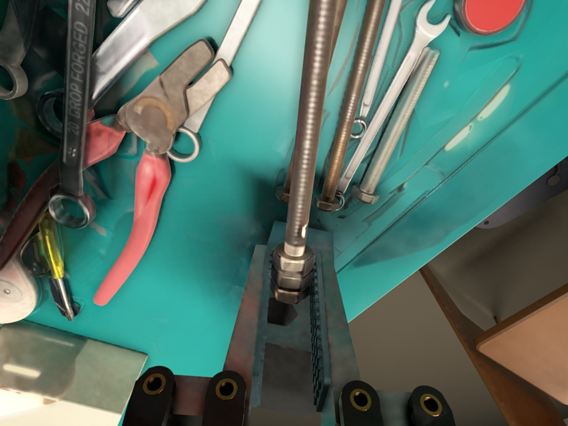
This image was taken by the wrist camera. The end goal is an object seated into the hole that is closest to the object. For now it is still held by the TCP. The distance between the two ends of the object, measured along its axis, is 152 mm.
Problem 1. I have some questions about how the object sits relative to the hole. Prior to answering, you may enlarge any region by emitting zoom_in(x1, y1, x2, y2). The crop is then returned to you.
zoom_in(130, 130, 420, 420)
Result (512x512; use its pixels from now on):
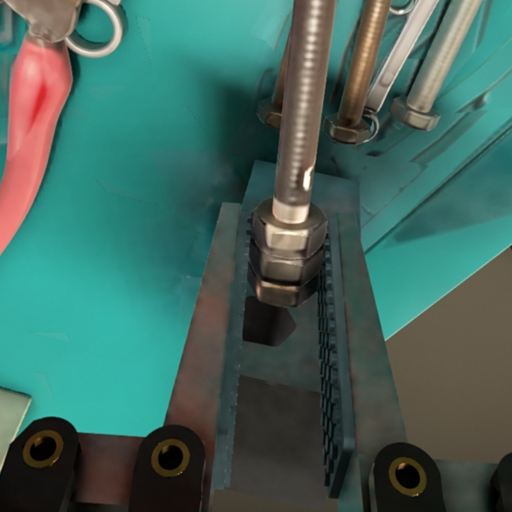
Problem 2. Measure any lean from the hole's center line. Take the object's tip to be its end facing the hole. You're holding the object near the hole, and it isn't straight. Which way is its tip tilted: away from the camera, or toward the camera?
toward
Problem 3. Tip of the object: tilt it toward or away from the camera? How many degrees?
Away, 3°
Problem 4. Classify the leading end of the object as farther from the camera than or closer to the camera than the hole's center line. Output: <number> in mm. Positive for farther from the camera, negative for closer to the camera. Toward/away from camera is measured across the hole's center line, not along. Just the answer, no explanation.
-10.3
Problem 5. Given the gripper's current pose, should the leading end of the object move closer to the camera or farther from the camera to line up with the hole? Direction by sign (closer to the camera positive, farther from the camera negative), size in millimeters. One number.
-10.3
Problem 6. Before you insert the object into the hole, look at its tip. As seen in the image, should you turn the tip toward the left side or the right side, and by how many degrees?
The left side, 6 degrees
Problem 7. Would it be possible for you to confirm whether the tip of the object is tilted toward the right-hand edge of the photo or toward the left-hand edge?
It is tilted toward the right-hand edge.
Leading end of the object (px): x=281, y=286
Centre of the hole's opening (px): x=262, y=320
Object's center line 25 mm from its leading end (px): x=291, y=205
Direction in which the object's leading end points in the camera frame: [-0.09, 0.89, 0.44]
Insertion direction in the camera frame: [-0.17, 0.85, 0.50]
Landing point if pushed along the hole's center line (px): x=266, y=349
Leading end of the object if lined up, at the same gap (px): x=277, y=258
